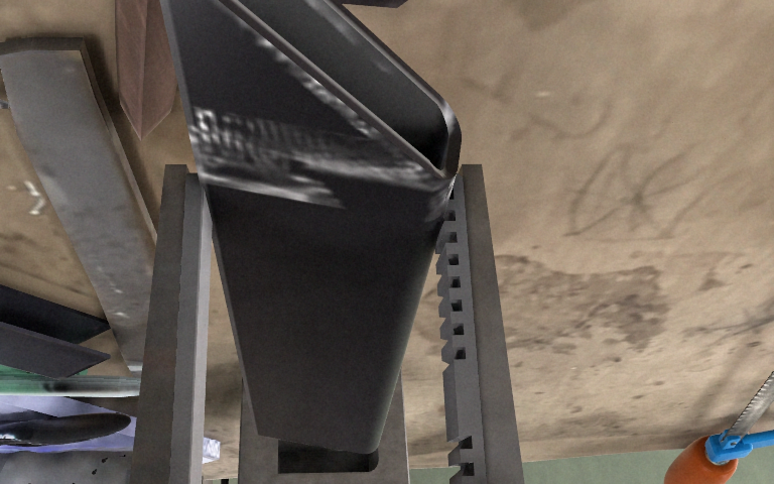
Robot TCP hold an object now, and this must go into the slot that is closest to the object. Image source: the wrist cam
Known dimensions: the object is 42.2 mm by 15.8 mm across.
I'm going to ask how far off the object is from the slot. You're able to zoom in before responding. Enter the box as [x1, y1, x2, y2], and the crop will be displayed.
[140, 94, 530, 484]
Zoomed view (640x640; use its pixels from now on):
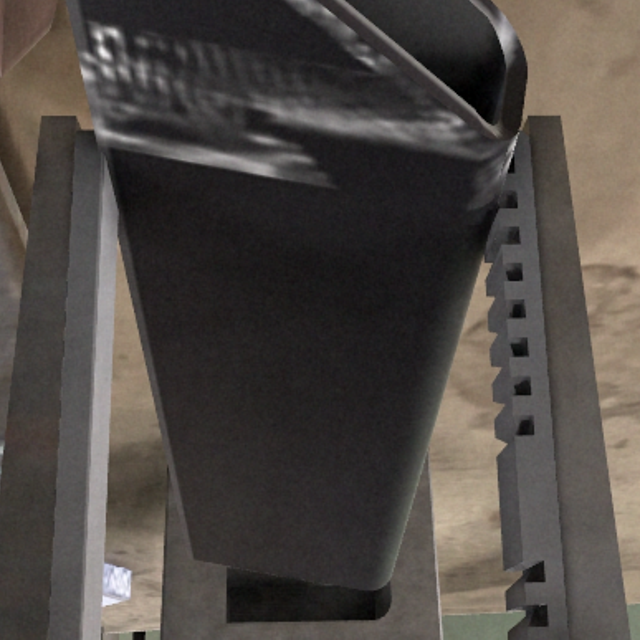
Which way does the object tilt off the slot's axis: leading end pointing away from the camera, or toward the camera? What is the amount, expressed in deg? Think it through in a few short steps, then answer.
If it were straight, the object would be seen about 18° from end-on
It's seen about 17° from end-on
Its back end leans 18 - 17 = 1° toward the camera, so its leading end points away from the camera
So: Away, 1 deg
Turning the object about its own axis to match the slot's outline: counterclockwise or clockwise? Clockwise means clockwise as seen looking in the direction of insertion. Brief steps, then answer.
Across its leading end, its midline runs from (197, 521) to (395, 557)
Matched to the slot, that would run from (194, 542) to (396, 536)
So it's rolled about 12° clockwise
So: Counterclockwise
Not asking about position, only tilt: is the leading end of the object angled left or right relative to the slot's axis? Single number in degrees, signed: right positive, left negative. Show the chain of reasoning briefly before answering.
Leading end at (296, 539)
50 mm back along its center line: (299, 453)
If it were straight, that would be at (321, 452)
The difference has a component of 20.2 px left
At about 5.71 px/mm, that's 20.2 / 5.71 = 3.5 mm
Its back end leans asin(3.5 / 50) = 4° that way, so its leading end points right
So: 4
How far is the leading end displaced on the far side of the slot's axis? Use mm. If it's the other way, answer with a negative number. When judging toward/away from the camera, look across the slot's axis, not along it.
-11.7
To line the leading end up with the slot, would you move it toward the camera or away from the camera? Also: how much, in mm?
Away, 11.7 mm
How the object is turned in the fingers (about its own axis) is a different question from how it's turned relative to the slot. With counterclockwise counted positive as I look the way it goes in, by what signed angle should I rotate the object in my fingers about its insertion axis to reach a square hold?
12°
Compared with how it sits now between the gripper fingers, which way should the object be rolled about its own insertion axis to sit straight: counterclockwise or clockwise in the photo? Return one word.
counterclockwise
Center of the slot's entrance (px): (309, 588)
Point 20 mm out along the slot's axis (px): (317, 566)
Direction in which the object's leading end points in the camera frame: [-0.09, 0.51, 0.86]
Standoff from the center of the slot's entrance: 70.9 mm
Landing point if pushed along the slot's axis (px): (272, 624)
